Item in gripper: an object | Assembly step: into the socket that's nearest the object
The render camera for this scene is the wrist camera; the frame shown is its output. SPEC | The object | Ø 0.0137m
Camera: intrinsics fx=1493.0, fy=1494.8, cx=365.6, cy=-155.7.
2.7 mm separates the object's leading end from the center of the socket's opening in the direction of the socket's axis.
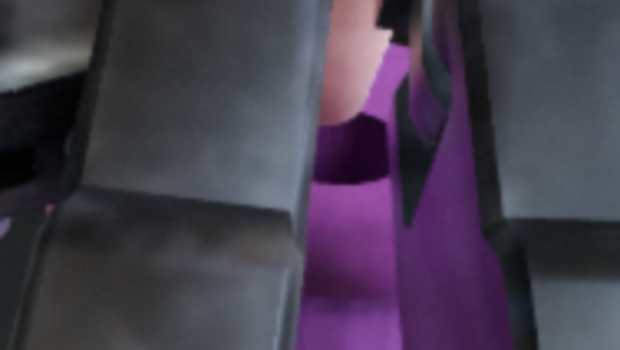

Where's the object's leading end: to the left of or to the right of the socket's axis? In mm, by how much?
1.6 mm left
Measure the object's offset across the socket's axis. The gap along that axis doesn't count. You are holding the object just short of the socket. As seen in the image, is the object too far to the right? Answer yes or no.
No
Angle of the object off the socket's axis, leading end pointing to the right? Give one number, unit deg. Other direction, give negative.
0
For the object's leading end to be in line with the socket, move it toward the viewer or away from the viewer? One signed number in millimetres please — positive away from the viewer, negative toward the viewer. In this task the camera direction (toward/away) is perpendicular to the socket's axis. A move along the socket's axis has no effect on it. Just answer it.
-0.1
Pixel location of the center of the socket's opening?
(328, 143)
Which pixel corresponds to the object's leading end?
(313, 113)
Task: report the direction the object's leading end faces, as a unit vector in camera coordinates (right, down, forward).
[-0.11, 0.95, 0.30]
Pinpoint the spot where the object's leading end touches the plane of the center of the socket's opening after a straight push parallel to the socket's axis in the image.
(310, 140)
